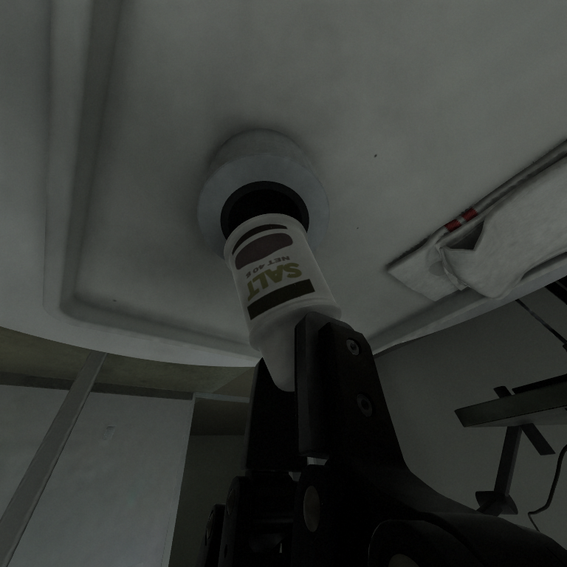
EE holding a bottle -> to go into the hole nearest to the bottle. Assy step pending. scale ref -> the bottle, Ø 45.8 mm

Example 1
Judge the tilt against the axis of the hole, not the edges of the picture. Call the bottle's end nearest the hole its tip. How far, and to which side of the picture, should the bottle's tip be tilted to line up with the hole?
12° to the right

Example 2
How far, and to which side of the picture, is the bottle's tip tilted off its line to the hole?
12° to the left

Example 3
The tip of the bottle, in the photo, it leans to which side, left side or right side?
left

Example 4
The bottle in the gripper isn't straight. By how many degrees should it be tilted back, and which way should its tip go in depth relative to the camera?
6°, tip away from the camera

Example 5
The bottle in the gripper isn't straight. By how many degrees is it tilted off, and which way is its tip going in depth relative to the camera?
6°, tip toward the camera

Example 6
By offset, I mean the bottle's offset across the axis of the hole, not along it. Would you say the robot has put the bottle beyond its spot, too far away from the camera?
No
